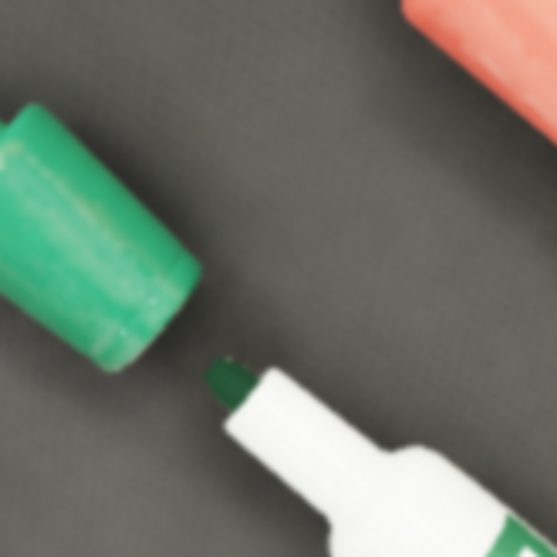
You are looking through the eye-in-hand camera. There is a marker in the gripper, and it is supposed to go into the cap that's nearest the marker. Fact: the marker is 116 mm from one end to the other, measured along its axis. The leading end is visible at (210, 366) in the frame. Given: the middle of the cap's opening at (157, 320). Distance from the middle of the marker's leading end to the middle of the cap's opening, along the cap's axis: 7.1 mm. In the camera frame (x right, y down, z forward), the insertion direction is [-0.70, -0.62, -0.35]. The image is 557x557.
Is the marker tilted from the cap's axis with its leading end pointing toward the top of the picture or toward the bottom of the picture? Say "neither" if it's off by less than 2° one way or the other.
neither
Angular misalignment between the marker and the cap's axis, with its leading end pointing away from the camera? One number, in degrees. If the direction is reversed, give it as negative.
9
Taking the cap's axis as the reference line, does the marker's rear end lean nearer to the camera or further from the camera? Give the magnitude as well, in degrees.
9° nearer
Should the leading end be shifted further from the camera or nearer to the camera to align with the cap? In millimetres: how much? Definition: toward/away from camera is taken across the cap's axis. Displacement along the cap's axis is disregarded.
Can't tell exactly from this view: probably between 5.0 mm nearer and 7.0 mm further. I'd look again from closer, or from another side.
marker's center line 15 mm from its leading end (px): (318, 454)
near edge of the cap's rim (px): (164, 325)
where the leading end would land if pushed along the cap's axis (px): (160, 323)
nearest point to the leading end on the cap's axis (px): (207, 362)
